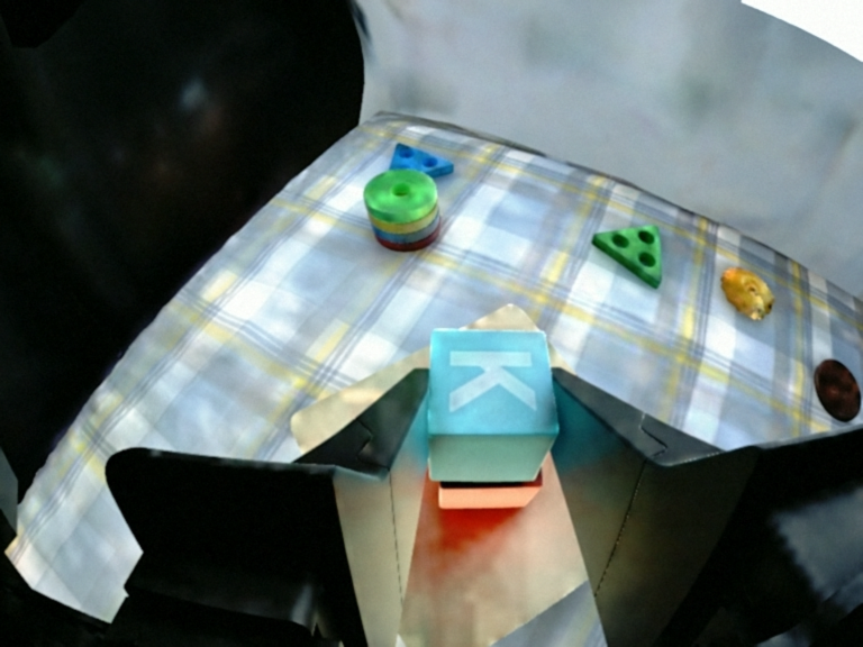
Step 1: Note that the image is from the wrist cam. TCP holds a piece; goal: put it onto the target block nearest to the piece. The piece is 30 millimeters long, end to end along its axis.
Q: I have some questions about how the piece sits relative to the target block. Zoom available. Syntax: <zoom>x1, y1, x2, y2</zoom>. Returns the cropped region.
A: <zoom>380, 340, 630, 590</zoom>
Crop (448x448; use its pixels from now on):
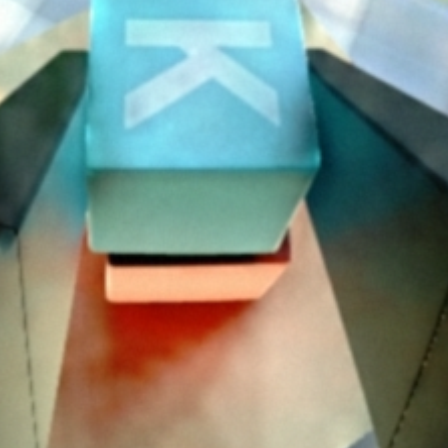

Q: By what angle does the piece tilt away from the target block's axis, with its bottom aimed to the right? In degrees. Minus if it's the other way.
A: 1

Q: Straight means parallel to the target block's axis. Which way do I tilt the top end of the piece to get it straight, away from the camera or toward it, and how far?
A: Toward the camera, 6 degrees

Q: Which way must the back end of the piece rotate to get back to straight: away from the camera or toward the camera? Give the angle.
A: Toward the camera, 6°

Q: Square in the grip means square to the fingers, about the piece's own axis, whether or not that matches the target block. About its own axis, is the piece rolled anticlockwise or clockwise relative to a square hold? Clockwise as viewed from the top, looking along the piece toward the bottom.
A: clockwise

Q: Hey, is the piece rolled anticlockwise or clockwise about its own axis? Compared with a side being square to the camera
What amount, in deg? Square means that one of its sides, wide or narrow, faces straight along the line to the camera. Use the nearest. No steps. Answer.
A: 10° anticlockwise

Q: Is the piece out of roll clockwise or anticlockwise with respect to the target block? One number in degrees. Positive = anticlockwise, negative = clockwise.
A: -1

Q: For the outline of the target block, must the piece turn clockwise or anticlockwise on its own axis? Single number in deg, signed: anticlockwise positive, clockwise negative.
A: 1

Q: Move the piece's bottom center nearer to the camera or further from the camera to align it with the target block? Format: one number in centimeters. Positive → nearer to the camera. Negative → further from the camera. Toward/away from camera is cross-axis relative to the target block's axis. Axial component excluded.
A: 0.02

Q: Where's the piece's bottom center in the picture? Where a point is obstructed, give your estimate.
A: [182, 170]

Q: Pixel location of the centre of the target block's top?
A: [198, 178]

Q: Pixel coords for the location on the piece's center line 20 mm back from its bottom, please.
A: [193, 107]

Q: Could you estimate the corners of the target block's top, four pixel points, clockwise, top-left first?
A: [106, 97], [278, 95], [295, 262], [106, 268]

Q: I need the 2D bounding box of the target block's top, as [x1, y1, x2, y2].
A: [106, 95, 295, 268]

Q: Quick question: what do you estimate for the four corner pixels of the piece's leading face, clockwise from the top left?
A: [95, 91], [263, 93], [276, 254], [88, 253]

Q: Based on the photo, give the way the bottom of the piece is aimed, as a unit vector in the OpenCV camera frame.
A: [0.02, 0.65, 0.76]

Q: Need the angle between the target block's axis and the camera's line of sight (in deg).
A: 20

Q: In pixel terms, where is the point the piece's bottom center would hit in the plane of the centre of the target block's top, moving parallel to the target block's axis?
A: [181, 173]

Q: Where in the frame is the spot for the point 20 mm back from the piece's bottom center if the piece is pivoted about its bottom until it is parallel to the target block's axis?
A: [193, 120]

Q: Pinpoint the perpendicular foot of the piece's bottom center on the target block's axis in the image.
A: [199, 175]
